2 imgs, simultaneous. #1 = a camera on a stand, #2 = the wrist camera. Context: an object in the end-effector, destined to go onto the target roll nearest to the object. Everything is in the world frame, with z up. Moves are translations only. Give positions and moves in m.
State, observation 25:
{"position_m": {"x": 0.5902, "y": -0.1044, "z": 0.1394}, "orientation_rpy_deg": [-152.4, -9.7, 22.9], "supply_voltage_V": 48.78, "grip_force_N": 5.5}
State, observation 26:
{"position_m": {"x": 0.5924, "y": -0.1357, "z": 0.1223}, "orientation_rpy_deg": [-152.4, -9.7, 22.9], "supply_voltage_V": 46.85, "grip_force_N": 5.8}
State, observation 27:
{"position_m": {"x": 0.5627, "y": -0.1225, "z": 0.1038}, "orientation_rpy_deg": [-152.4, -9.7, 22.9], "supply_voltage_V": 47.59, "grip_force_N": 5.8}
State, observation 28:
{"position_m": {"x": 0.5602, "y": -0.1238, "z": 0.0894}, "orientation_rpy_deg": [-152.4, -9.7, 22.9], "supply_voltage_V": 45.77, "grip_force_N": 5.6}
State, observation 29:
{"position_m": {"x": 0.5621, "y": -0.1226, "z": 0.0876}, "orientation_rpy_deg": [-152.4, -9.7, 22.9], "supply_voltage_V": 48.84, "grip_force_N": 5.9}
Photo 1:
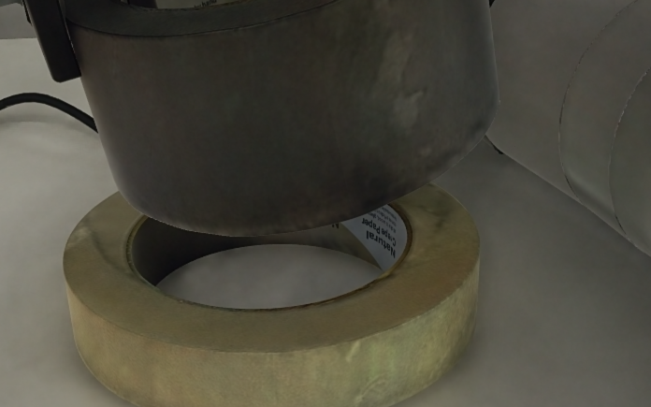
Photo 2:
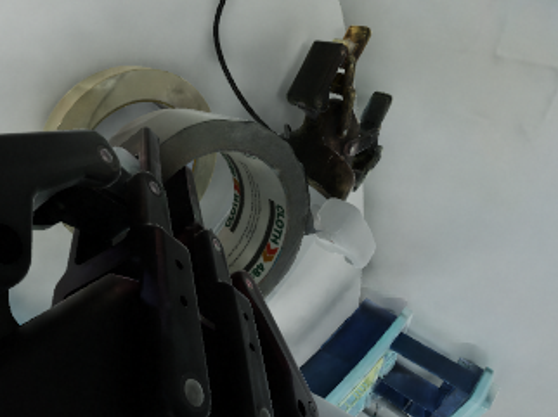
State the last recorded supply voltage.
48.84 V

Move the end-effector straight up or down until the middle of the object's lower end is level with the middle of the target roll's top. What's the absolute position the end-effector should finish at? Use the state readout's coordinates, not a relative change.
{"x": 0.5621, "y": -0.1226, "z": 0.0540}

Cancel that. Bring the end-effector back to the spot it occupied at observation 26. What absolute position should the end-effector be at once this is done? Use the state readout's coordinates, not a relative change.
{"x": 0.5924, "y": -0.1357, "z": 0.1223}
